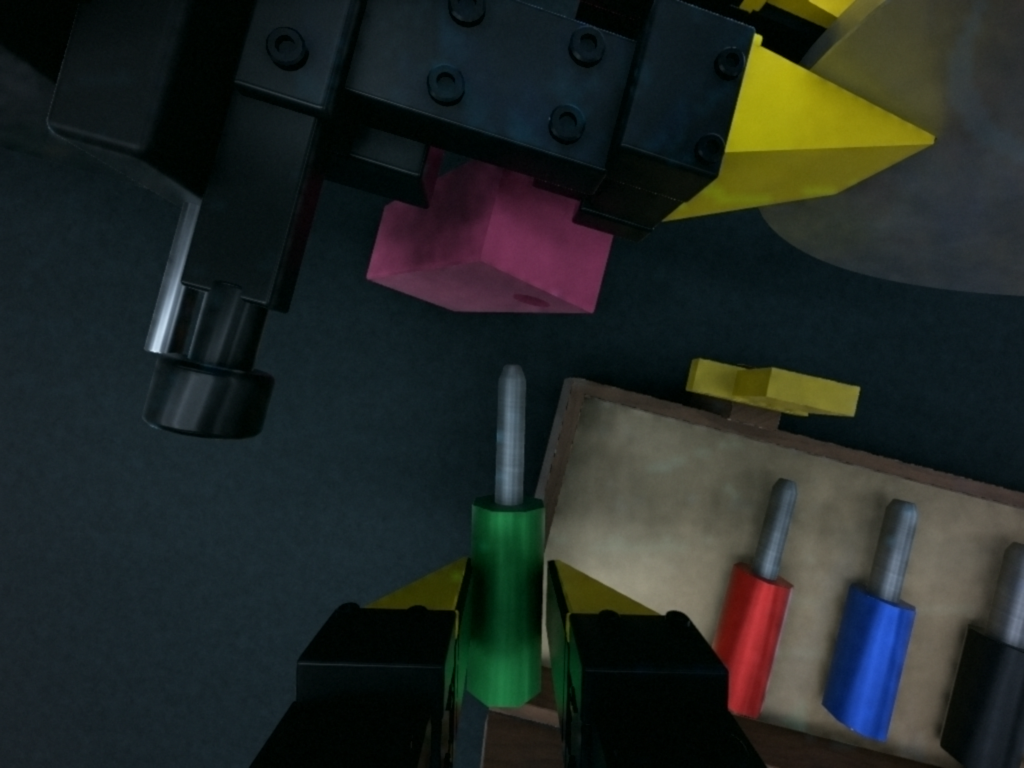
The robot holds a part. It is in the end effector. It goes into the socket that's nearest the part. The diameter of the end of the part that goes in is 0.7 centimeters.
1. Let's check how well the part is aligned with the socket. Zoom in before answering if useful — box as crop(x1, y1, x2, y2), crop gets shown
crop(340, 260, 620, 540)
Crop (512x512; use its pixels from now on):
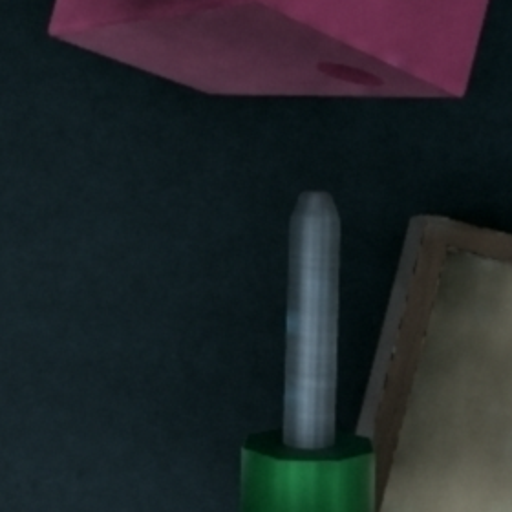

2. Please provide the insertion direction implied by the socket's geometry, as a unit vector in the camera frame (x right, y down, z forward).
[0.25, -0.97, 0.01]

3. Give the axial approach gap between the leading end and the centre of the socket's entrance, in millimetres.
17.8

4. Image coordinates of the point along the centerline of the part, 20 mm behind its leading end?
(311, 334)

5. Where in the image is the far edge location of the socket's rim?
(347, 81)

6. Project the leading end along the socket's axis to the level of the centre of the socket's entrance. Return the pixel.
(347, 70)

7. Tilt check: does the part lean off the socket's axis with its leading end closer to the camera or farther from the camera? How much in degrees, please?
1° farther

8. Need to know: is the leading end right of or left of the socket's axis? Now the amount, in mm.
0.4 mm left

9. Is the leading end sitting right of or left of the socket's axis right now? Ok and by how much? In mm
0.4 mm left

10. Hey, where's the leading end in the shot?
(315, 192)

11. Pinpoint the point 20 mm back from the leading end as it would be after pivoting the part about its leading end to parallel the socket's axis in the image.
(280, 329)

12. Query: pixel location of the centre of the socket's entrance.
(349, 74)

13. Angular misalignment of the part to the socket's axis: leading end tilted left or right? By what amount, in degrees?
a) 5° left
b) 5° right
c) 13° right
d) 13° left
d

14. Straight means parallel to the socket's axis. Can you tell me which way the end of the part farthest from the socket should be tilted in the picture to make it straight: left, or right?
Left

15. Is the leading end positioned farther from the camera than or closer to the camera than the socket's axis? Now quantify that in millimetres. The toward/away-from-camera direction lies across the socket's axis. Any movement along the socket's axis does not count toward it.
2.6 mm closer

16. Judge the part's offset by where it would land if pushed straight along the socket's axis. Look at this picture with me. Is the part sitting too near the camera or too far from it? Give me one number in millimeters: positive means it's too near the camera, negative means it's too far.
+2.6 mm

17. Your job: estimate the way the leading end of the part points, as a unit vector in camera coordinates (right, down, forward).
[0.03, -1.00, 0.03]

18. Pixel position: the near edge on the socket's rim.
(351, 66)
